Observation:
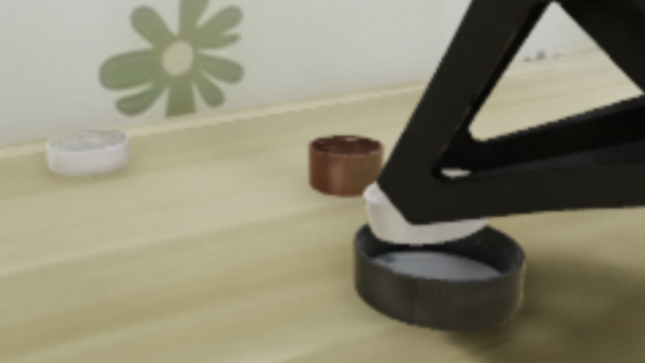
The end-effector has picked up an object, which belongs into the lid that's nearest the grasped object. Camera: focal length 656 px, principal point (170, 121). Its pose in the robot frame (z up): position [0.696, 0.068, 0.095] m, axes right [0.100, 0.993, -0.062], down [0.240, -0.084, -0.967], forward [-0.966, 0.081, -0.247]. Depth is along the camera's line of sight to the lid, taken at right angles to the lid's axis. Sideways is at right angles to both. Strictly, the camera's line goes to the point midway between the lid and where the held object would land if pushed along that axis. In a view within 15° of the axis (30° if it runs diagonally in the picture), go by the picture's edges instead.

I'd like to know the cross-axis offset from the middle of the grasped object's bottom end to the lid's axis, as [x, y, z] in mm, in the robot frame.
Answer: [1.3, 1.6, 0.0]
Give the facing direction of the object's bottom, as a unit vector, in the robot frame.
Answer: [0.12, 0.15, -0.98]
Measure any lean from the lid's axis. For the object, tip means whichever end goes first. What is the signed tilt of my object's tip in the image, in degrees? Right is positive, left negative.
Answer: 11°
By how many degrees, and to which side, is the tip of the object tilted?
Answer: 11° to the right
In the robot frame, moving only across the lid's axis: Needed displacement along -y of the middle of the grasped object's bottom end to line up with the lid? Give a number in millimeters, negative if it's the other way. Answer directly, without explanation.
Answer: -1.6
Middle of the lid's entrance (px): (435, 244)
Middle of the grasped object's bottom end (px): (428, 224)
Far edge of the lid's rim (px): (436, 215)
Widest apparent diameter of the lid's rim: 163 px
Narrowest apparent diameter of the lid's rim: 63 px
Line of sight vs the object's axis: 70°
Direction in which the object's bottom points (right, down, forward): [0.23, 0.96, 0.14]
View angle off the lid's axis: 66°
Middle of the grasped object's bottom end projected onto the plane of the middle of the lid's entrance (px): (427, 242)
